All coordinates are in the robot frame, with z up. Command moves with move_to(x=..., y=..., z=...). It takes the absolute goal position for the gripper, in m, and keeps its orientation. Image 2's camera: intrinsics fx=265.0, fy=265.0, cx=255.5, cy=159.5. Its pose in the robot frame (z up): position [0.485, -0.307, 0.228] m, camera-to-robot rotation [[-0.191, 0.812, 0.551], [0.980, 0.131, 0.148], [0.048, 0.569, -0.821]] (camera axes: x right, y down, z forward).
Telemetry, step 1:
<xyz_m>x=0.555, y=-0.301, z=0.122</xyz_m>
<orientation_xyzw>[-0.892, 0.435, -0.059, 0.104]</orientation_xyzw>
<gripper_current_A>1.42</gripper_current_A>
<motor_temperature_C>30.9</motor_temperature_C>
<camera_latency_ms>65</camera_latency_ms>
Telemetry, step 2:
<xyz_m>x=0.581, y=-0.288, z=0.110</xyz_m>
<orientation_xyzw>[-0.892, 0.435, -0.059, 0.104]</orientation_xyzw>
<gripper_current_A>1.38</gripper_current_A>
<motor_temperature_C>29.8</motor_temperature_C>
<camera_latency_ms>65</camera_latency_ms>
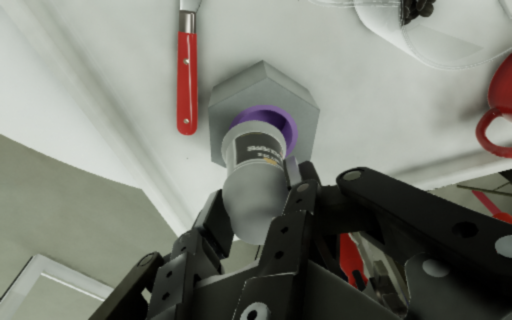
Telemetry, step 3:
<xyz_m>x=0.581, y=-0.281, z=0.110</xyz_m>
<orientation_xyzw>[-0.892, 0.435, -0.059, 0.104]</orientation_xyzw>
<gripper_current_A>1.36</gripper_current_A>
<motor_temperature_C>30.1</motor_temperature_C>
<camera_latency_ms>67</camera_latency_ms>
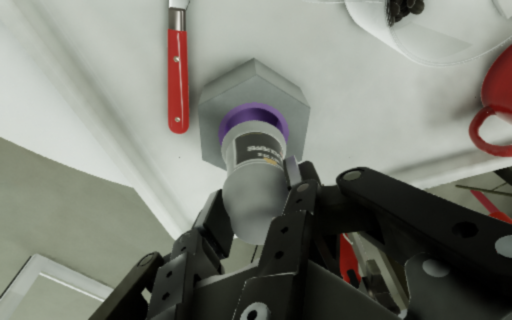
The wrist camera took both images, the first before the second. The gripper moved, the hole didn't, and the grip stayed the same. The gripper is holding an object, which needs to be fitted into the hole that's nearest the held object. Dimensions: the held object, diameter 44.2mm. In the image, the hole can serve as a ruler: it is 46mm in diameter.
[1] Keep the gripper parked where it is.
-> move_to(x=0.581, y=-0.281, z=0.110)
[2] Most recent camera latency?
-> 67 ms
